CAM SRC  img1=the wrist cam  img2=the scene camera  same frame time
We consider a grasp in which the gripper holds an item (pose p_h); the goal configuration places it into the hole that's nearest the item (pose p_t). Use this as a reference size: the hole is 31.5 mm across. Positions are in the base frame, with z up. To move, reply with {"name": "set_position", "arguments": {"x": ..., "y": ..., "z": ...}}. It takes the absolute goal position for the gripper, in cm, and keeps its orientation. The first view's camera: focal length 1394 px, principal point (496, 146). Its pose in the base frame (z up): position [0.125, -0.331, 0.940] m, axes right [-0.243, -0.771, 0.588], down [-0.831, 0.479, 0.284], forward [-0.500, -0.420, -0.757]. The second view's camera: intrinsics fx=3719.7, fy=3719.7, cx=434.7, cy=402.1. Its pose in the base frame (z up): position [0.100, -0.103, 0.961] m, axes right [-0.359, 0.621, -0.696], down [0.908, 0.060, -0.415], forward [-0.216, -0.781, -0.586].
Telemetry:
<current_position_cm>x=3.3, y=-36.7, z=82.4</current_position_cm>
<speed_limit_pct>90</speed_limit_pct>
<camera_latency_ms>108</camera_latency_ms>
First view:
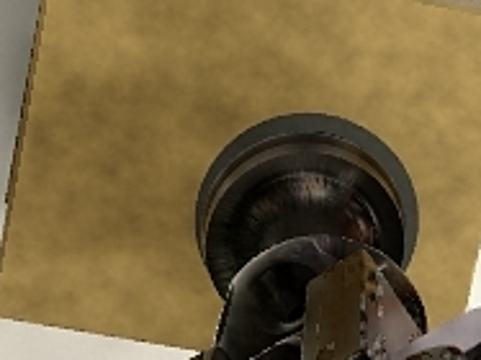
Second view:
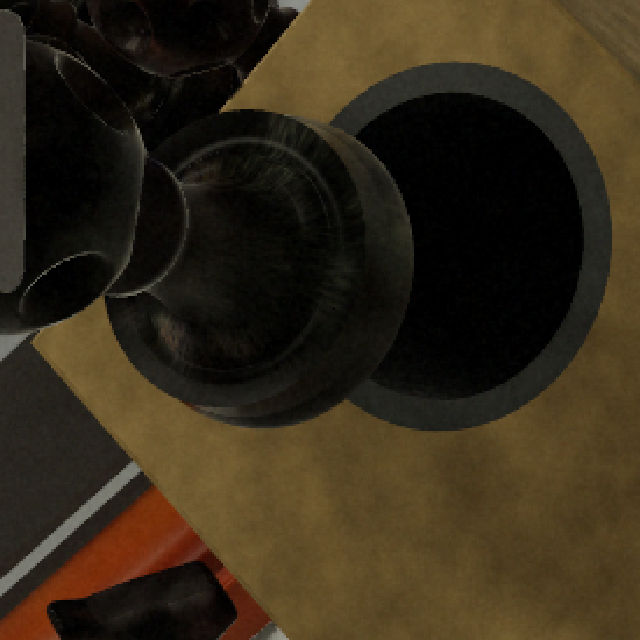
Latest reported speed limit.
90%

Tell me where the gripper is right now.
x=3.3, y=-36.7, z=82.4

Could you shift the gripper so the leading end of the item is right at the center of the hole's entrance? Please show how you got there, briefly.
Now at x=3.3, y=-36.7, z=82.4
Move by x=-1.4, y=-0.9, z=-2.3
x: 3.3 - 1.4 = 1.9
y: -36.7 - 0.9 = -37.6
z: 82.4 - 2.3 = 80.1
=> {"name": "set_position", "arguments": {"x": 1.9, "y": -37.6, "z": 80.1}}
